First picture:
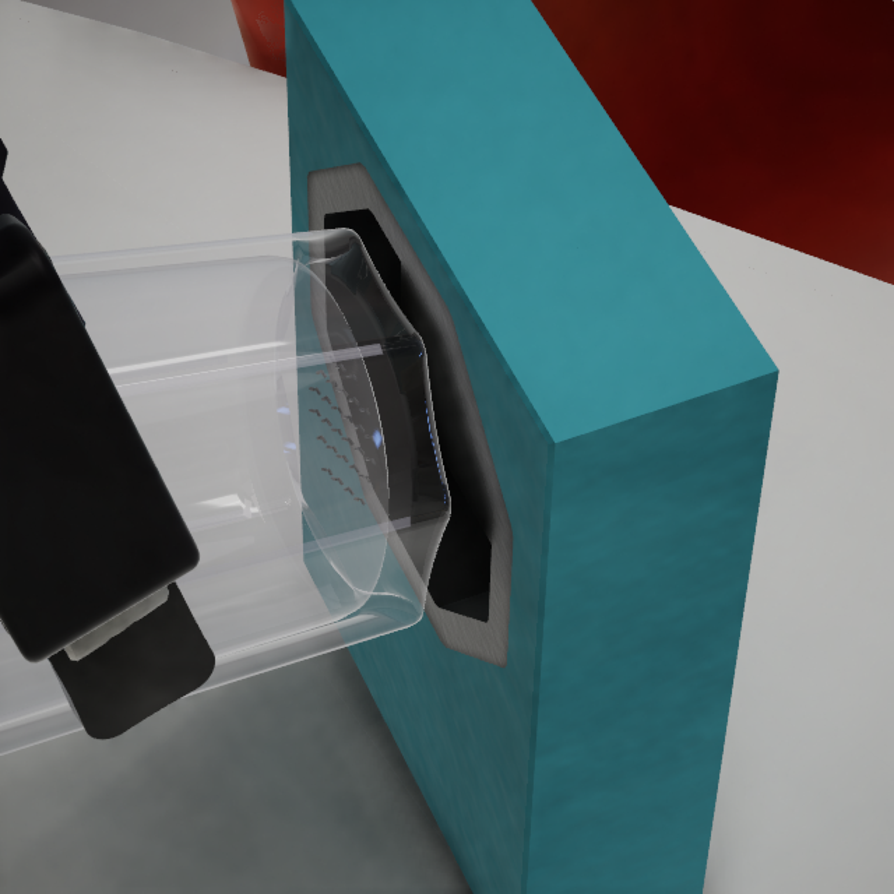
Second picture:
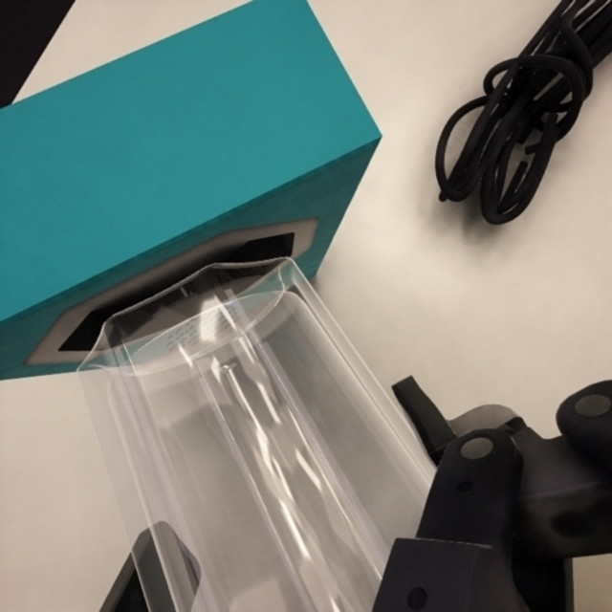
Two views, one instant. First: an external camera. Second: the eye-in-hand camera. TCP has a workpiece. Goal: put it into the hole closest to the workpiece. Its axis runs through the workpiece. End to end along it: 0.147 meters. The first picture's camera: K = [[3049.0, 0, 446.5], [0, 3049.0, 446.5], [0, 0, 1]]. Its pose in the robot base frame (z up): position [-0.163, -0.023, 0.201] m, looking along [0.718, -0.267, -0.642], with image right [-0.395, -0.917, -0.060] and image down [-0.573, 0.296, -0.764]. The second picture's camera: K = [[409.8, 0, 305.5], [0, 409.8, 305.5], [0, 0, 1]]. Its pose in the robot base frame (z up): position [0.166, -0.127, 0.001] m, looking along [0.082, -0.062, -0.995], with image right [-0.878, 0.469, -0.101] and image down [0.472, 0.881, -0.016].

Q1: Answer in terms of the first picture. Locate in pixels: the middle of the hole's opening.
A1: (404,414)
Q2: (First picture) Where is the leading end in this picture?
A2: (357,426)
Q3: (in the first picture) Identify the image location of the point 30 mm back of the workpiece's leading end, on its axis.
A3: (189,459)
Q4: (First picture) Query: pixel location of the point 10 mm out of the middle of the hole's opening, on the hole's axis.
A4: (348,432)
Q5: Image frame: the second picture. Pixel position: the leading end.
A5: (199,321)
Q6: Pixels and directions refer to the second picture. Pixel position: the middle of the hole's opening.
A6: (191,296)
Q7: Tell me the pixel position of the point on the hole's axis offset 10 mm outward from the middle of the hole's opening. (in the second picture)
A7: (206,325)
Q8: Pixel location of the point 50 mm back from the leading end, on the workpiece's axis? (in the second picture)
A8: (277,476)
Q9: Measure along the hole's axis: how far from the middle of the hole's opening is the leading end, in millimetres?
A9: 7.9 mm
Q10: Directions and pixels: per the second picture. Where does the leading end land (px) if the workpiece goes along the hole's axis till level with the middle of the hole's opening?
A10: (187,299)
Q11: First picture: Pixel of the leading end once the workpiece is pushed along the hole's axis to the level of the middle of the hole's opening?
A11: (401,412)
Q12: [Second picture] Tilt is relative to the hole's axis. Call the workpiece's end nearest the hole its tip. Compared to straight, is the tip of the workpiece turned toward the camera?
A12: No
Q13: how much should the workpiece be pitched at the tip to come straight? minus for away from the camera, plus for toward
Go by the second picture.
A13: +11°
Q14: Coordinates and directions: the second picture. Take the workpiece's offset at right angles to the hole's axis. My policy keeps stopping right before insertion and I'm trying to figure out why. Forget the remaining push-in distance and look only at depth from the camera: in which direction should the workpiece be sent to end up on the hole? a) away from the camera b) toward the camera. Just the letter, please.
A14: b
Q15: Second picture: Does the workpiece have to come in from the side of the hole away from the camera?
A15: Yes
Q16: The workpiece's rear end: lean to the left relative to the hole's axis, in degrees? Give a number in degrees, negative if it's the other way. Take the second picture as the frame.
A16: 0
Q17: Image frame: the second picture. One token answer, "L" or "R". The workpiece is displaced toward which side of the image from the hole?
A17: L
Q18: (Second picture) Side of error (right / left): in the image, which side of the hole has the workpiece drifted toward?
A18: Left
